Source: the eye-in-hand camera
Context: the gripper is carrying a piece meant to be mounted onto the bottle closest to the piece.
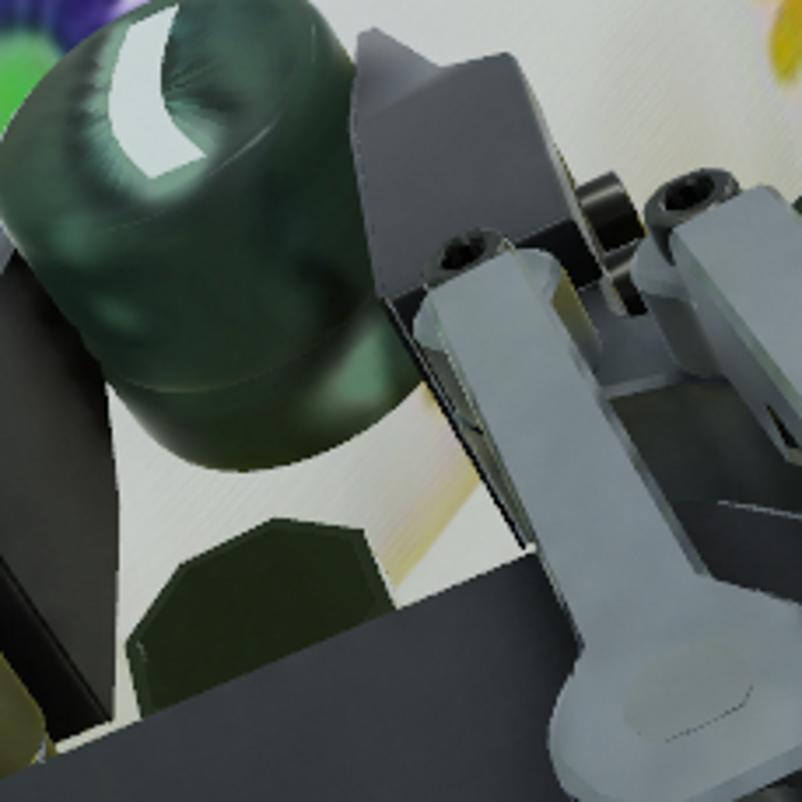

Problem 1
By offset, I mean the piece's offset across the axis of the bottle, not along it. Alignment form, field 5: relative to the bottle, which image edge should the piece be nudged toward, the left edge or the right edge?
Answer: Left edge

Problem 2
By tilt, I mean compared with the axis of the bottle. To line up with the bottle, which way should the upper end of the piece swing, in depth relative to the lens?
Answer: Away from the lens

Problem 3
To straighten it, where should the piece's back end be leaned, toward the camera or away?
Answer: It should be leaned away from the camera.

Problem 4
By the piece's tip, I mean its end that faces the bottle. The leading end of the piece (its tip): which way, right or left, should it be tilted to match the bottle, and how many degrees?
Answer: Left, 5°

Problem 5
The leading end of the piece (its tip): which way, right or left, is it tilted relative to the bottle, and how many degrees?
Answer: Right, 5°

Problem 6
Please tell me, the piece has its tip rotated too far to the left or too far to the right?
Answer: Too far to the right.
